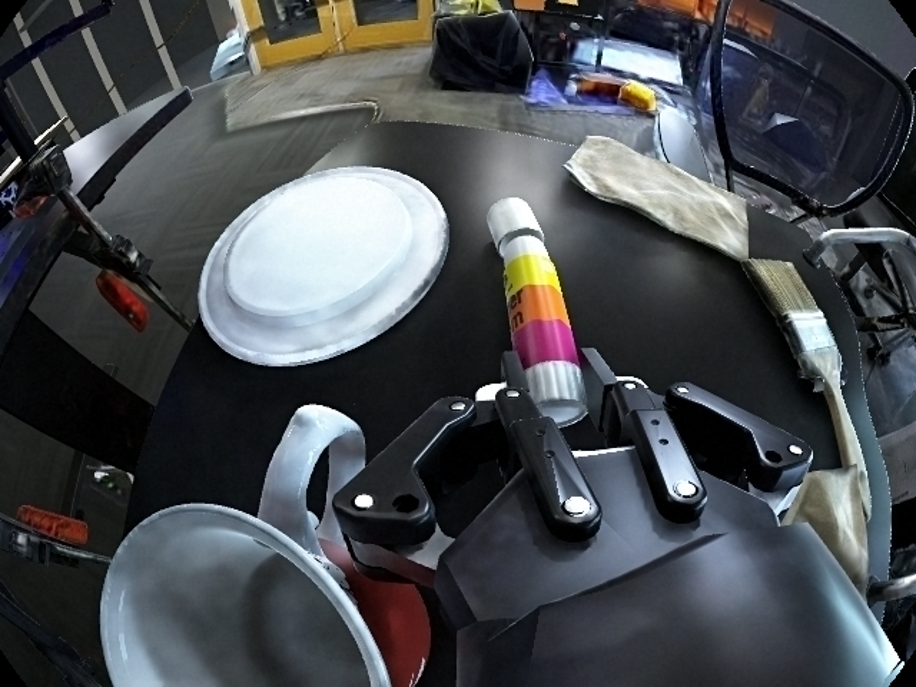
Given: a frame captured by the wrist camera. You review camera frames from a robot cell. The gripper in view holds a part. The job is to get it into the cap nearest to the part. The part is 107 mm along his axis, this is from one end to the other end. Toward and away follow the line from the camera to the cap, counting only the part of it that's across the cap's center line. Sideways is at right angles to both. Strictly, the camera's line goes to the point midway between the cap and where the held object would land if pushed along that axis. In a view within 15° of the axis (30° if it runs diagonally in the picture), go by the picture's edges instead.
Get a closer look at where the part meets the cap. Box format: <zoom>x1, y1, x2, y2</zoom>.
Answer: <zoom>450, 170, 660, 380</zoom>
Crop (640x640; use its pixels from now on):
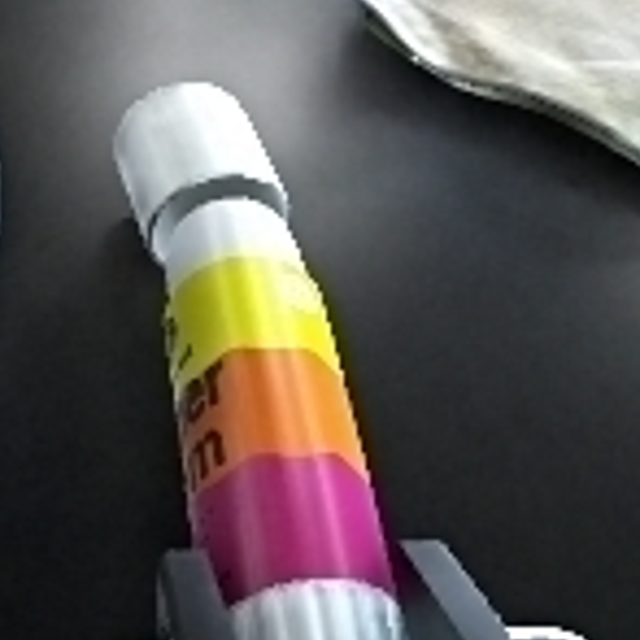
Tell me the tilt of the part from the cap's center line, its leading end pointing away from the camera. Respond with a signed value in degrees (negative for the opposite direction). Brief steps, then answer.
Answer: If it were straight, the part would be seen about 49° from end-on
It's seen about 40° from end-on
Its back end leans 49 - 40 = 9° nearer to the camera, so its leading end points further from the camera
Answer: 9
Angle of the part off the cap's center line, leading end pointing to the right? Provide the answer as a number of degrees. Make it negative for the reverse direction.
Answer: 7
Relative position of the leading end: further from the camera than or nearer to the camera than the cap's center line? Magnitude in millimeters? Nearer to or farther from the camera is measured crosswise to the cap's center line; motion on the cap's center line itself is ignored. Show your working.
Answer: Leading end at (228, 245), cap at (218, 226)
Gap along the axis ≈ 8.2 mm
Pushed straight in, it lands at (216, 216)
Its miss has a component of 9.9 px nearer to the camera
Scale that way ≈ 3.31 px/mm
Offset = 9.9 / 3.31 = 3.0 mm
Answer: nearer, 3.0 mm
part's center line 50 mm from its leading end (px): (267, 435)
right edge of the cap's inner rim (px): (282, 201)
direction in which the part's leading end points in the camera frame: [-0.01, -0.80, 0.60]
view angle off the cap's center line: 48°
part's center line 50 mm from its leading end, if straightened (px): (310, 450)
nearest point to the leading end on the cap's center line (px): (230, 255)
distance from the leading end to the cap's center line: 3.0 mm
